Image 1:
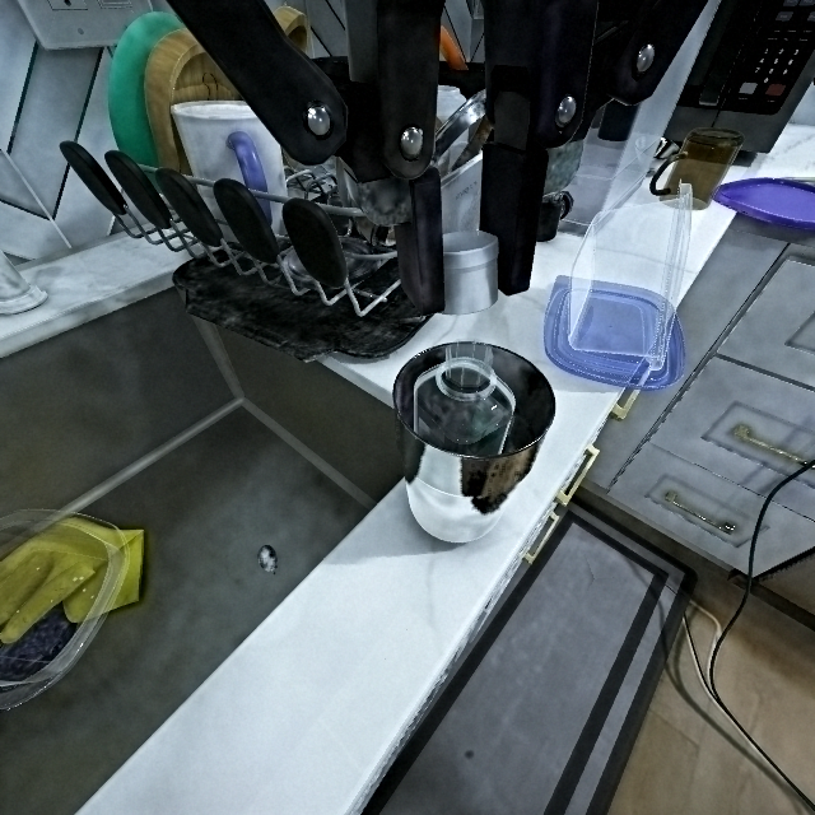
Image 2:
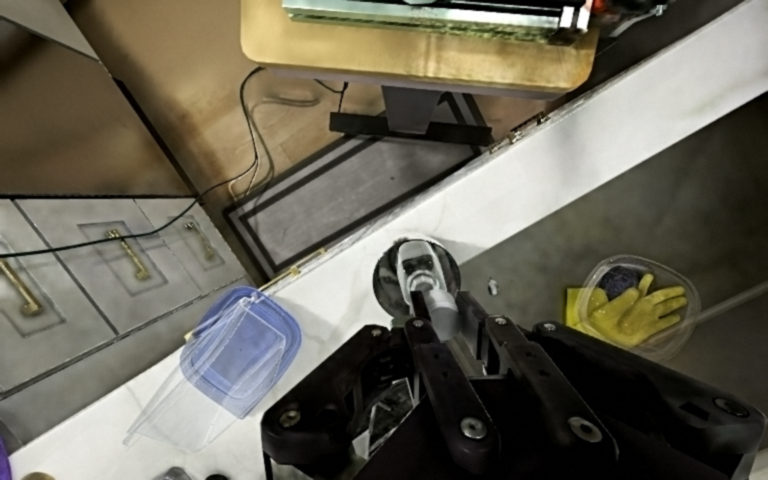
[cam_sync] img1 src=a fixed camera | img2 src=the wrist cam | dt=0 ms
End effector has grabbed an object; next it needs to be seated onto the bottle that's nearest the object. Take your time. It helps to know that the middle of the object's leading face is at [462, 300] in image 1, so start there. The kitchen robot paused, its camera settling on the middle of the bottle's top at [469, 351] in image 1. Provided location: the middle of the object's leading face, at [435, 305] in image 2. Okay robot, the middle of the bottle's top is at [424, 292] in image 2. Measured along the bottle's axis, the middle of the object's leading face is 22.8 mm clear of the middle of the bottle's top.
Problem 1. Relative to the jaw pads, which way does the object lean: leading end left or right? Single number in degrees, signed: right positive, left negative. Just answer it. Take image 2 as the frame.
0.0
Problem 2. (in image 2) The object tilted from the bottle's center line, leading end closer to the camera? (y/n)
yes
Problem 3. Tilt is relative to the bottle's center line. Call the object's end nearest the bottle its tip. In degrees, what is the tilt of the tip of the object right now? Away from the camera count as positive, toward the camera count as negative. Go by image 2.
-12.5°
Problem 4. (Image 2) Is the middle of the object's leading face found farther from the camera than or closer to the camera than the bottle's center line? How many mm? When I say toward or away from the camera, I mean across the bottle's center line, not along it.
farther, 1.7 mm
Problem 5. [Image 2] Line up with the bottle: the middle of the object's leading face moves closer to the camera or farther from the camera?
closer
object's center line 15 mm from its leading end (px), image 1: [459, 253]
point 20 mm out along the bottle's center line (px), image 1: [476, 305]
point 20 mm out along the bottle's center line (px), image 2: [427, 302]
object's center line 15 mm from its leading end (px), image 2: [440, 320]
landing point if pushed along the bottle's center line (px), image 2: [431, 292]
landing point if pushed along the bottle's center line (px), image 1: [456, 354]
